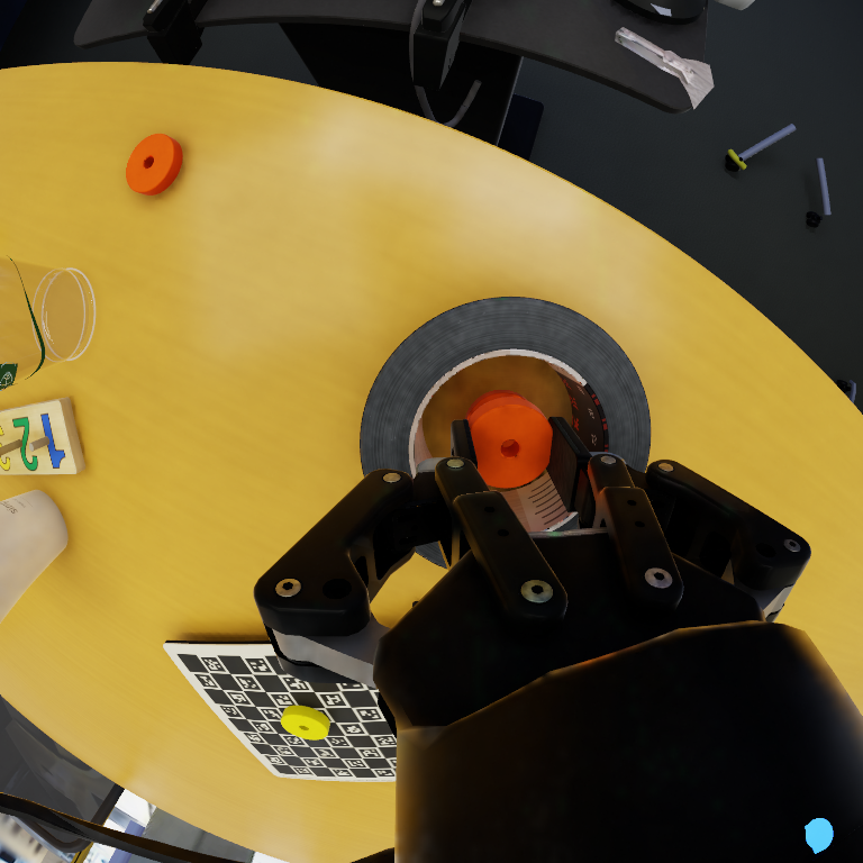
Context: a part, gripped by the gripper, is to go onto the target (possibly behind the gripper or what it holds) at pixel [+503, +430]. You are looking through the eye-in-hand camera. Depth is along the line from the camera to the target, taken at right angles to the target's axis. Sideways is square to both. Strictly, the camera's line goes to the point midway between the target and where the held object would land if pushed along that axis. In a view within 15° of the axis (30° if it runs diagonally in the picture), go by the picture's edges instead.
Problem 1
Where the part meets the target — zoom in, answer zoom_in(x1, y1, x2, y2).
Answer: zoom_in(390, 320, 560, 490)
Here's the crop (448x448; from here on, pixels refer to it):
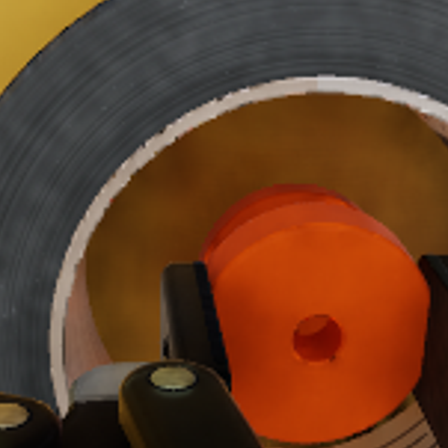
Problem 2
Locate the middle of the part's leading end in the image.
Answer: [306, 311]
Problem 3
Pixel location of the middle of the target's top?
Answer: [298, 291]
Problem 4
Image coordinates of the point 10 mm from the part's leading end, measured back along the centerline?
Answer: [318, 340]
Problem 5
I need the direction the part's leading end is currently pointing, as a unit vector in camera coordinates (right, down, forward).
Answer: [-0.01, -0.41, 0.91]
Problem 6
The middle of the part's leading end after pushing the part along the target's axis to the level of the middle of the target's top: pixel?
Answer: [286, 266]
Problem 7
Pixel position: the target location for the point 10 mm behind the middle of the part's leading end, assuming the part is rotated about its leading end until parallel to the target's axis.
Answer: [314, 331]
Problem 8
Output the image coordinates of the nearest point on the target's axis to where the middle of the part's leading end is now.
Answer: [320, 340]
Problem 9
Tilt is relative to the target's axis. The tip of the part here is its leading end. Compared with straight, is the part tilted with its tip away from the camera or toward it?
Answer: It's tilted with its tip toward the camera.
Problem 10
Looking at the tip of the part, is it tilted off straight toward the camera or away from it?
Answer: Toward
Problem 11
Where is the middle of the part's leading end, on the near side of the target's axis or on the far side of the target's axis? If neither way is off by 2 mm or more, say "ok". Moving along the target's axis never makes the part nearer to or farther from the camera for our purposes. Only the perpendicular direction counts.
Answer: near side
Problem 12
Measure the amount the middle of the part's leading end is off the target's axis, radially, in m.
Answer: 0.0052 m
